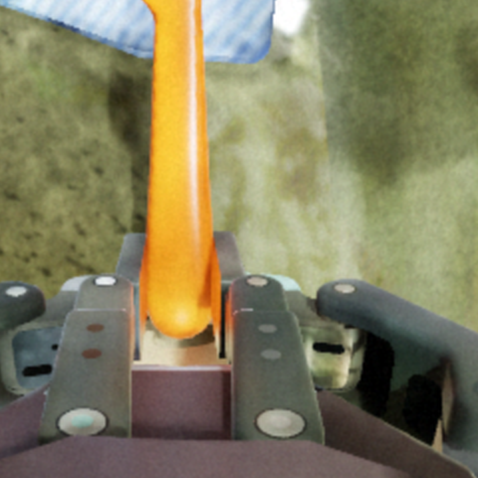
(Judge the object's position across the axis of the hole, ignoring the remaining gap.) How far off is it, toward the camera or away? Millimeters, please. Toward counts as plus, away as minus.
+3.1 mm
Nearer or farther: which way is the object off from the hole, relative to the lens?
Nearer
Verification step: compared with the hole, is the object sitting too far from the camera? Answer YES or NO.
NO
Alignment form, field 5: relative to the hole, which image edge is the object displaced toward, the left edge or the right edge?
Left edge
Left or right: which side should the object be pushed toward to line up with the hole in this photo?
right
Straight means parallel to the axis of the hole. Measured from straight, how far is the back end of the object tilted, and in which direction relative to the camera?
2°, toward the camera
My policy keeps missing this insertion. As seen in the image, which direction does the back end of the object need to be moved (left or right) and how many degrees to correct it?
Left, 5 degrees
